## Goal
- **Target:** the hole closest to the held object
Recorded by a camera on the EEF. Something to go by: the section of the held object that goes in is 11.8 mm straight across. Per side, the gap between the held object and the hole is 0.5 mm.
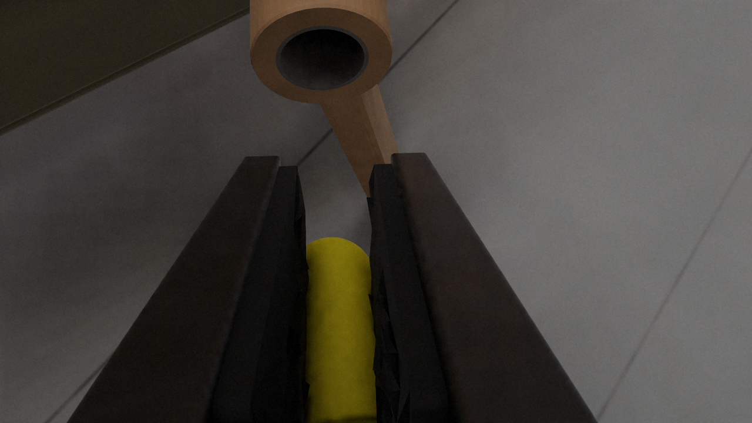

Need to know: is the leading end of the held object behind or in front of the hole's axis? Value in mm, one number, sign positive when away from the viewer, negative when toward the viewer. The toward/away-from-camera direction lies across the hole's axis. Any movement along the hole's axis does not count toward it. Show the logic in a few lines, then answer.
Leading end at (328, 243), hole at (322, 59)
Gap along the axis ≈ 30.9 mm
Pushed straight in, it lands at (315, 58)
Its miss has a component of 1.6 px toward the viewer
Scale that way ≈ 4.58 px/mm
Offset = 1.6 / 4.58 = 0.3 mm
Final answer: -0.3

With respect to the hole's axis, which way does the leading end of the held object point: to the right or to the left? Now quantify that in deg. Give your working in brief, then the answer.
Leading end at (328, 243)
20 mm back along its center line: (343, 397)
If it were straight, that would be at (339, 401)
The difference has a component of 4.6 px to the right
At about 8.91 px/mm, that's 4.6 / 8.91 = 0.5 mm
Its tail end leans asin(0.5 / 20) = 1° that way, so its leading end points to the left
Final answer: left, 1°

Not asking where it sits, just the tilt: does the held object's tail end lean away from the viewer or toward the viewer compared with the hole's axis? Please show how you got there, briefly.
If it were straight, the held object would be seen about 63° from end-on
It's seen about 60° from end-on
Its tail end leans 63 - 60 = 3° toward the viewer, so its leading end points away from the viewer
Final answer: toward

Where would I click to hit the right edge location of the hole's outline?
(364, 57)

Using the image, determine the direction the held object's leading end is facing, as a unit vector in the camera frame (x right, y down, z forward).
[-0.12, -0.84, 0.53]
